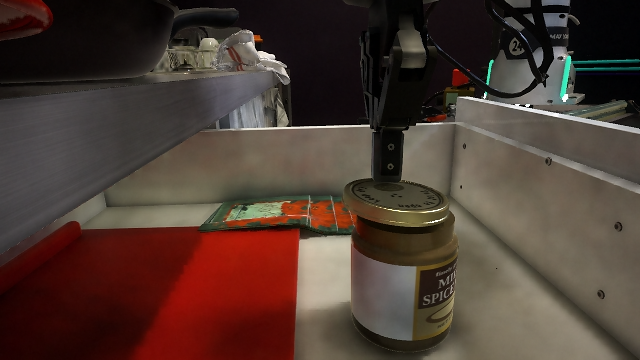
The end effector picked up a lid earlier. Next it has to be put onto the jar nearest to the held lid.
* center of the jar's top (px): (404, 214)
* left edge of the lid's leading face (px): (341, 197)
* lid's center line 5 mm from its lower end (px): (395, 198)
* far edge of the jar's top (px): (404, 198)
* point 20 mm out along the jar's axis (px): (405, 186)
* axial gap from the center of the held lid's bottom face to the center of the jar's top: 6.0 mm
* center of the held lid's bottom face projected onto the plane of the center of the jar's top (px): (393, 213)
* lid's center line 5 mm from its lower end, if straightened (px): (394, 198)
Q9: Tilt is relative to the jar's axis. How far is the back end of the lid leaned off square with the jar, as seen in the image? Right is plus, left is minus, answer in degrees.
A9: 5°
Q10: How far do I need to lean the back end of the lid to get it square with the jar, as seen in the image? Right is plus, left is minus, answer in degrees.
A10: -5°
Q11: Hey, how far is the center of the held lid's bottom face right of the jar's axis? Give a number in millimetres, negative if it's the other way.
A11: -7.3
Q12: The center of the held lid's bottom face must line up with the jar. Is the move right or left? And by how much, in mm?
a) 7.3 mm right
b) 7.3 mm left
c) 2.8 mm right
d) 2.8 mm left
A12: a
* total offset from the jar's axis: 7.3 mm
